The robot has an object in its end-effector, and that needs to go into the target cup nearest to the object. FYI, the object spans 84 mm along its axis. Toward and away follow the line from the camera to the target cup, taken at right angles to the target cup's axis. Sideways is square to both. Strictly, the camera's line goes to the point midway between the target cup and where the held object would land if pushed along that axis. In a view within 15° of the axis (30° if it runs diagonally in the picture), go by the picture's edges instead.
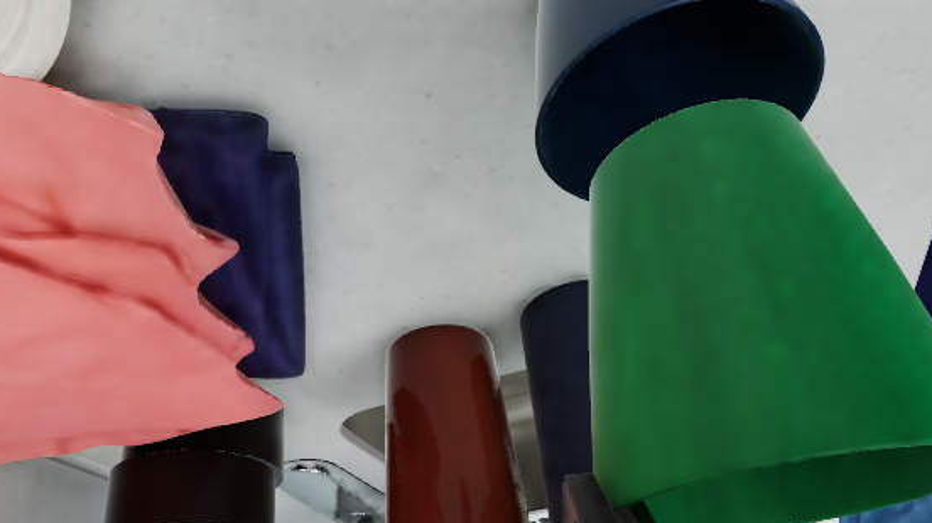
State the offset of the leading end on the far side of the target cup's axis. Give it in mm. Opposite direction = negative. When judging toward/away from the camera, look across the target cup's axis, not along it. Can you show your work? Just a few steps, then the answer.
Leading end at (691, 171), target cup at (674, 117)
Gap along the axis ≈ 33.1 mm
Pushed straight in, it lands at (662, 78)
Its miss has a component of 40.3 px closer to the camera
Scale that way ≈ 2.49 px/mm
Offset = 40.3 / 2.49 = 16.2 mm
=> -16.2
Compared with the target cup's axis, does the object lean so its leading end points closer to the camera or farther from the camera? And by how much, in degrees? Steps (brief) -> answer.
If it were straight, the object would be seen about 53° from end-on
It's seen about 57° from end-on
Its rear end leans 57 - 53 = 4° farther from the camera, so its leading end points closer to the camera
=> Closer, 4°
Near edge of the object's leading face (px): (672, 111)
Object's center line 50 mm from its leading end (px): (745, 353)
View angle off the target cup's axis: 49°
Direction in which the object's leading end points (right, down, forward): [-0.10, -0.92, 0.39]
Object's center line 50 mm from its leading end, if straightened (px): (746, 345)
